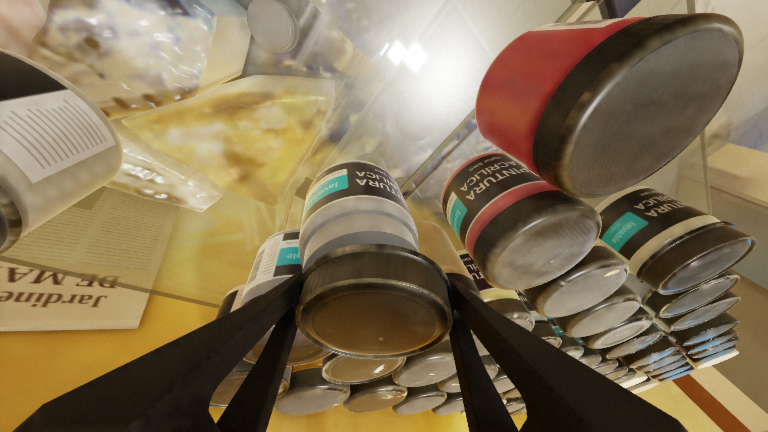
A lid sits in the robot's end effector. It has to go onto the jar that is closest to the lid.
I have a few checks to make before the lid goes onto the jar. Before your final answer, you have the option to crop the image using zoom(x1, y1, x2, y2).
zoom(230, 140, 470, 380)
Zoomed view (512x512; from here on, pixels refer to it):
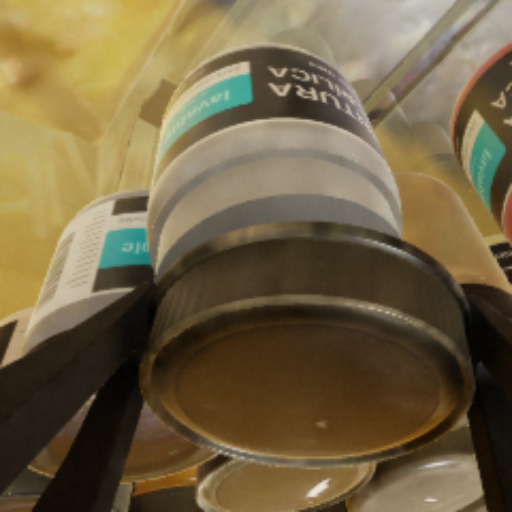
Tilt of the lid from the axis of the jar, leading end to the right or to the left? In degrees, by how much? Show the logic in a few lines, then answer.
Leading end at (310, 333)
10 mm back along its center line: (308, 375)
If it were straight, that would be at (317, 375)
The difference has a component of 8.6 px to the left
At about 4.79 px/mm, that's 8.6 / 4.79 = 1.8 mm
Its back end leans asin(1.8 / 10) = 10° that way, so its leading end points to the right
Final answer: right, 10 deg
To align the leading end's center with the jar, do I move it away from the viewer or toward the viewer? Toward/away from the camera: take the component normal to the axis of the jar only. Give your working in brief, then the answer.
Leading end at (310, 333), jar at (286, 290)
Gap along the axis ≈ 11.7 mm
Pushed straight on, it lands at (303, 292)
Its miss has a component of 4.6 px away from the viewer
Scale that way ≈ 2.61 px/mm
Offset = 4.6 / 2.61 = 1.8 mm
Final answer: toward
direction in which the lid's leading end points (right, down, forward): [0.01, -0.61, 0.79]
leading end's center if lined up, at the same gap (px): (292, 332)
